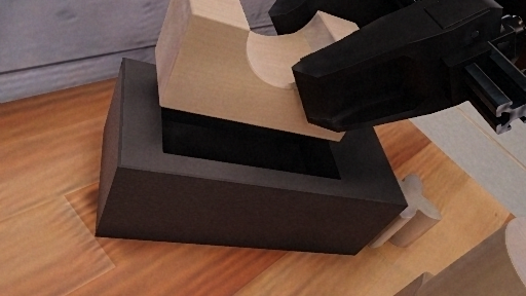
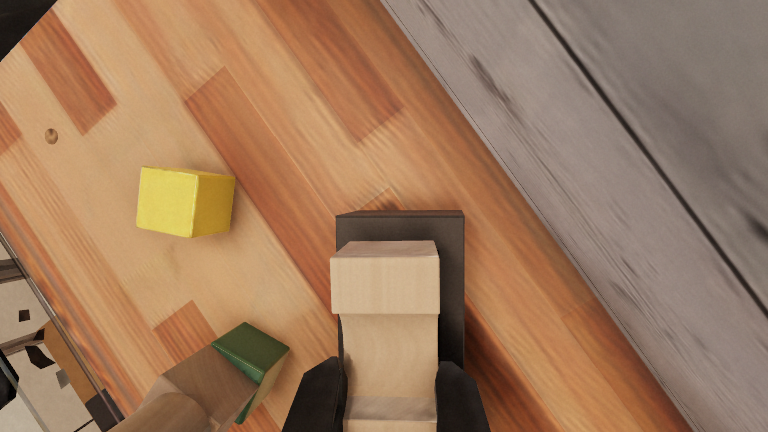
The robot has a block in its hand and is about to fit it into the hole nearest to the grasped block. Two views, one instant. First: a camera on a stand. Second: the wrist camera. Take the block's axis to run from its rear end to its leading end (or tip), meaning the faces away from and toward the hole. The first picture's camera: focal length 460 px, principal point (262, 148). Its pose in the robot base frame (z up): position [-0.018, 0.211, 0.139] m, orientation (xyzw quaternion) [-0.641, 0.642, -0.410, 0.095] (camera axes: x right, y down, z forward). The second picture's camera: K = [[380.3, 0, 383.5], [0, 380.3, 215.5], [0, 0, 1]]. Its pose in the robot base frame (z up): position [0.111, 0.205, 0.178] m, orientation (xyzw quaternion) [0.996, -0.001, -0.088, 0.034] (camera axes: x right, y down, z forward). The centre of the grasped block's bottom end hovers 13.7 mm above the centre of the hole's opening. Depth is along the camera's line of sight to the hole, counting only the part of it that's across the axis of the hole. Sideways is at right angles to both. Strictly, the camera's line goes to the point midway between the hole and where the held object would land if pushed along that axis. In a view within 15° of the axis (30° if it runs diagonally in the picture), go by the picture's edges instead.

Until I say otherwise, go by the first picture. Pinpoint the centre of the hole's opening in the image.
(252, 131)

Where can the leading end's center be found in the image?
(248, 97)

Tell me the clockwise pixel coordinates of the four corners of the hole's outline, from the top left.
(160, 81), (319, 115), (341, 180), (162, 152)

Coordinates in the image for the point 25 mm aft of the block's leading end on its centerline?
(281, 31)

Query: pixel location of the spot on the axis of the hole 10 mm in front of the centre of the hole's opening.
(264, 111)

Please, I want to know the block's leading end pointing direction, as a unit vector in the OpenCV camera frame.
[-0.40, 0.71, 0.58]

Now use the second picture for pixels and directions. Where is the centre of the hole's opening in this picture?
(396, 332)

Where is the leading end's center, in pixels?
(393, 327)

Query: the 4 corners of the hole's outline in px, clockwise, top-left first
(353, 248), (439, 250), (439, 416), (356, 409)

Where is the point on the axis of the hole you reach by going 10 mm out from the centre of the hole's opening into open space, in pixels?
(392, 342)

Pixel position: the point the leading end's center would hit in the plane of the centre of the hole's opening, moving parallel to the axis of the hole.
(398, 314)

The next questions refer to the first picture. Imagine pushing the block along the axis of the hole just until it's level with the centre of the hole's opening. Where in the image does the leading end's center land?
(233, 126)

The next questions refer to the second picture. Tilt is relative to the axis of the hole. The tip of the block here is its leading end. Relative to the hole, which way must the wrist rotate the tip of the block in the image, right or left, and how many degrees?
Right, 5 degrees

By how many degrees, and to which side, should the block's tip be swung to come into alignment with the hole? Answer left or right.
5 degrees, right

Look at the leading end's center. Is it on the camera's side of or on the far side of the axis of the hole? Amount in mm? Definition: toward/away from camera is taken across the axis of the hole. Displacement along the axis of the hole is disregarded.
camera's side, 7 mm

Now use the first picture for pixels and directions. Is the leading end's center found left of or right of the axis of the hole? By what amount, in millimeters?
left, 7 mm

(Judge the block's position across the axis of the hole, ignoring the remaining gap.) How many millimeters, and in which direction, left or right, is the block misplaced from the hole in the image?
7 mm, left
